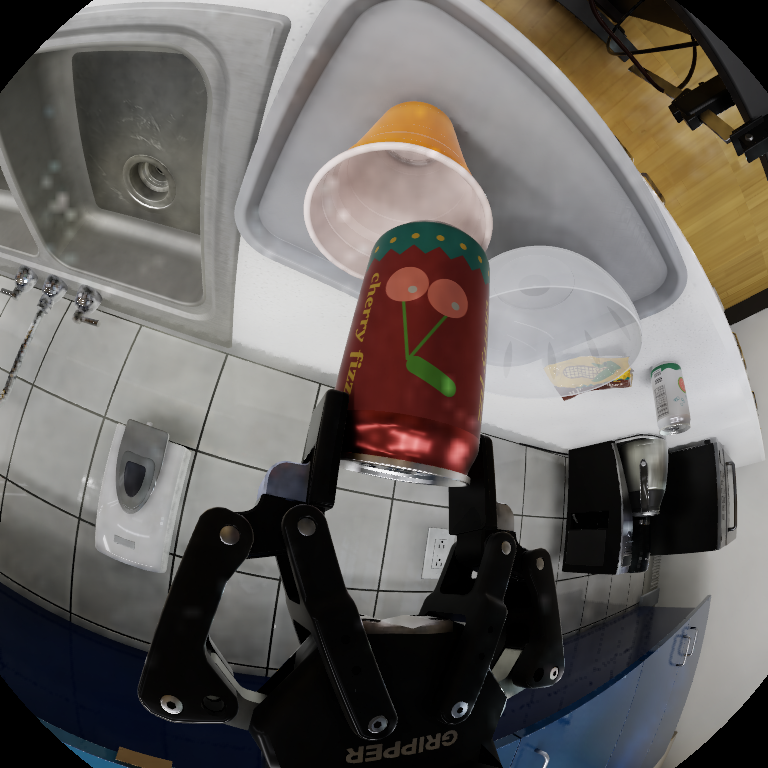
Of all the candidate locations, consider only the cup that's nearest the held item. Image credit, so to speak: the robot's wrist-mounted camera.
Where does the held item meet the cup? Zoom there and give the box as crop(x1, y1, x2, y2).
crop(220, 100, 690, 570)
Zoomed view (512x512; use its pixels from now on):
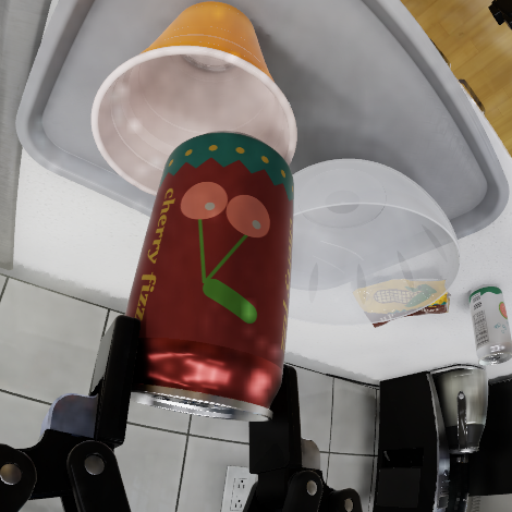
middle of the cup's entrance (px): (191, 140)
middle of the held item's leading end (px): (230, 168)
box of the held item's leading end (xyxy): [179, 128, 283, 200]
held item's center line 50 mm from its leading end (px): (215, 263)
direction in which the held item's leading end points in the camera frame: [0.18, -0.92, 0.34]
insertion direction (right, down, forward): [0.15, -0.91, 0.39]
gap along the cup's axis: 4.3 mm
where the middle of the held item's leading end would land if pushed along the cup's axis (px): (231, 161)

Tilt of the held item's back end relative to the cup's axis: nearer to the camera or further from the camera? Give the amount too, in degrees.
further, 3 degrees

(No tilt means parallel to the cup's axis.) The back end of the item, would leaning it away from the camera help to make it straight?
No

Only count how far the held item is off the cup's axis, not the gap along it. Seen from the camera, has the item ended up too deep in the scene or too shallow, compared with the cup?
Too deep

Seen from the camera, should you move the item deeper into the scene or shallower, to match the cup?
Shallower

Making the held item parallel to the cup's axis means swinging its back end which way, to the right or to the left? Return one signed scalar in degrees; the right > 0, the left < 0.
2

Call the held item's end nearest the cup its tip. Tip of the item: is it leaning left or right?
Right.
